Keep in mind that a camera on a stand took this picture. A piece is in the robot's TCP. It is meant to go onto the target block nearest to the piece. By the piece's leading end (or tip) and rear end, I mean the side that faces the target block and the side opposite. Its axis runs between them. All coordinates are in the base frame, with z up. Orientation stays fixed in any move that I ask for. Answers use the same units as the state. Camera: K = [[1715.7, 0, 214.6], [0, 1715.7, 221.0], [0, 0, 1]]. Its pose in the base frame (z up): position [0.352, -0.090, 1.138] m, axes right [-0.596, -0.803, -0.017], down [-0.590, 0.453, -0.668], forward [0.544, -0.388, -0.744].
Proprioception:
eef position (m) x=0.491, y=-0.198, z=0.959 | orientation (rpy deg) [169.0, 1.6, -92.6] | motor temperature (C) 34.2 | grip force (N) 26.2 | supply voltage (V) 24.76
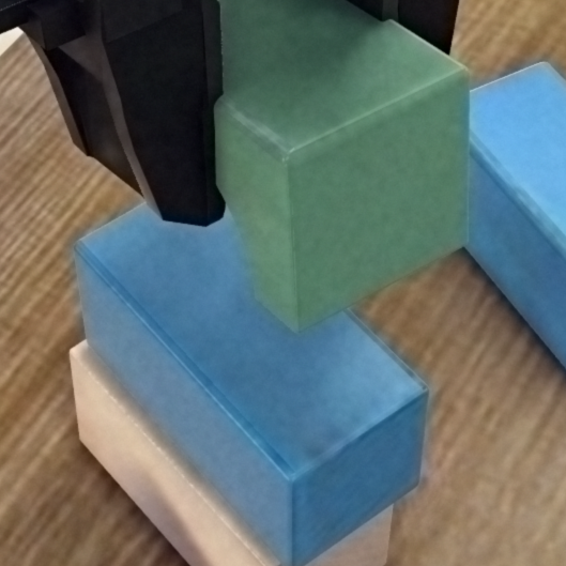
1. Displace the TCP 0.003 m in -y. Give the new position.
x=0.491, y=-0.201, z=0.959

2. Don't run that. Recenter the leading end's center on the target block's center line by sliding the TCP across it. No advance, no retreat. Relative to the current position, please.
x=0.005, y=0.000, z=0.000
